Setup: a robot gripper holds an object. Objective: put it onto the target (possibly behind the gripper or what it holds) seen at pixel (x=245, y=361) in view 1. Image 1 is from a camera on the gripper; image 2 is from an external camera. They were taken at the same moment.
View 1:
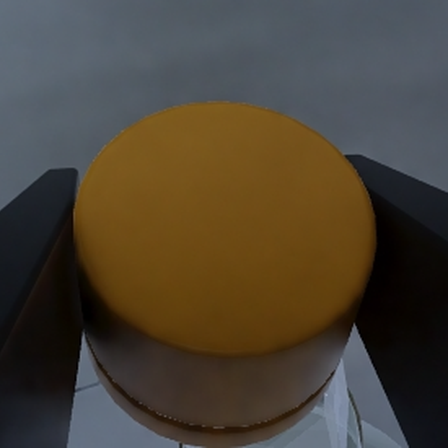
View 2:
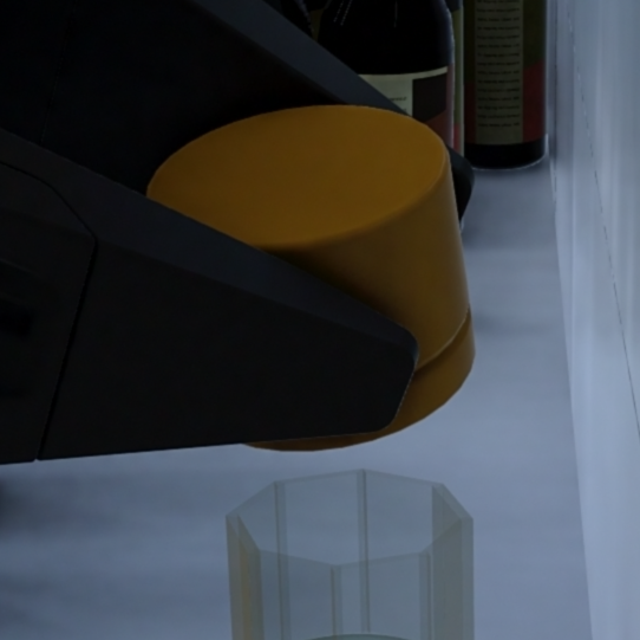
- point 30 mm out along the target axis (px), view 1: (207, 249)
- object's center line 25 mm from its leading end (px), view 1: (223, 214)
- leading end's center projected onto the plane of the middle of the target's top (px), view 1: (233, 377)

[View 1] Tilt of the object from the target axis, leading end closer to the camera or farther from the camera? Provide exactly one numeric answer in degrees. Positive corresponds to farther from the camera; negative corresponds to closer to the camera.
6

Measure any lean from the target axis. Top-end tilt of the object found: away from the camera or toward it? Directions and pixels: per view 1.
The top end is tilted 6° toward the camera.
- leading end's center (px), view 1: (211, 319)
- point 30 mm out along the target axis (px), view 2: (339, 268)

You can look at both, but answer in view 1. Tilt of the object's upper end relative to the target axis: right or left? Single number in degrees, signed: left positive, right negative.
-12

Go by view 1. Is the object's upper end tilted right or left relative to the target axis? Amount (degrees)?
right, 12°
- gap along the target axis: 17.3 mm

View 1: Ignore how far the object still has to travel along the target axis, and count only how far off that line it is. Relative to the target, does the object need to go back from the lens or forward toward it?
Back from the lens, 1.7 mm.
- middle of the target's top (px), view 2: (347, 517)
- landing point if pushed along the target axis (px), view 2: (334, 508)
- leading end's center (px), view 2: (329, 369)
